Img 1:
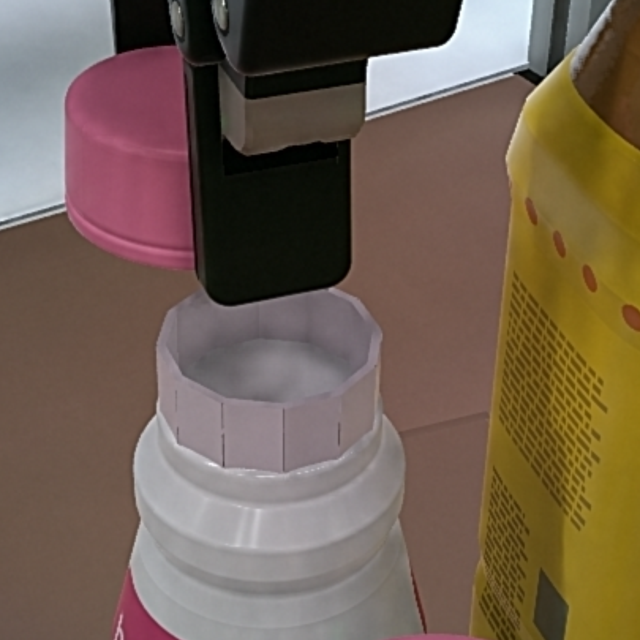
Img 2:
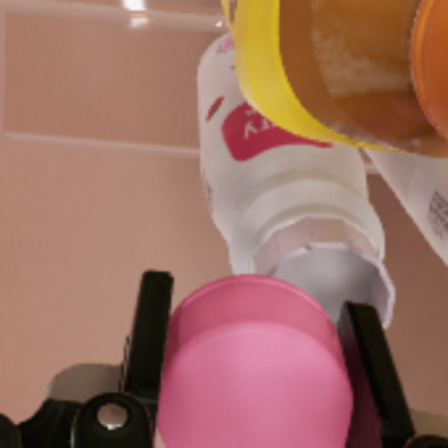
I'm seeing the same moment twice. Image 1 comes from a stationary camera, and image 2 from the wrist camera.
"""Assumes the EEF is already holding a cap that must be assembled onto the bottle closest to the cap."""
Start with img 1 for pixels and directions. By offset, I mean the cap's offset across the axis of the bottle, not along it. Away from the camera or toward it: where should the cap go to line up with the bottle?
Toward it

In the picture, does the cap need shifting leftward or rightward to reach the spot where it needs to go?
It needs shifting rightward.

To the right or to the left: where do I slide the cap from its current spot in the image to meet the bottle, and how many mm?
To the right, 11 mm

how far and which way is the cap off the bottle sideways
11 mm left

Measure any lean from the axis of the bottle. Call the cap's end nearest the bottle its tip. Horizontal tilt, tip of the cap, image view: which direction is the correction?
Right

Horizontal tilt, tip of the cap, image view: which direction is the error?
Left

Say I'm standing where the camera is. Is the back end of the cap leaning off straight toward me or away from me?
Away

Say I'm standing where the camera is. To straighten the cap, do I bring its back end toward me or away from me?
Toward

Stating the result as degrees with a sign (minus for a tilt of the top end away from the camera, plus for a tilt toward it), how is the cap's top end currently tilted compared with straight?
-4°
